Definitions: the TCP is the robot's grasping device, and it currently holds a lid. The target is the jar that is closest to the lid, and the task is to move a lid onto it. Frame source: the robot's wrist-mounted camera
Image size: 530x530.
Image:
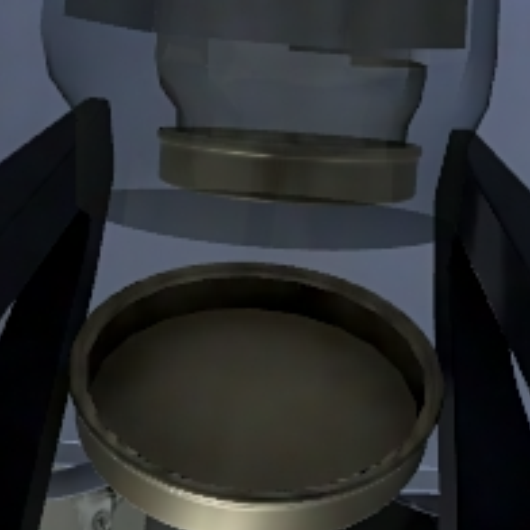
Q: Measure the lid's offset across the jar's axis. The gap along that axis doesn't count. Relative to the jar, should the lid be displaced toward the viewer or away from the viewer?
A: Toward the viewer

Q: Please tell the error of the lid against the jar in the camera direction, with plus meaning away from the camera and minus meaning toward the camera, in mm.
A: +14 mm

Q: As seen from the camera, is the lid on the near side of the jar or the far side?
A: far

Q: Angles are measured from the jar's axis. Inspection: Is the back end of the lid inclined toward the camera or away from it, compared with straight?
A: The back end is inclined 22° away from the camera.

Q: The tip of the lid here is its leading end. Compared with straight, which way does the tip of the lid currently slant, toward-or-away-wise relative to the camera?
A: Toward the camera

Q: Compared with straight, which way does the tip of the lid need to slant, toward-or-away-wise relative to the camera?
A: Away from the camera
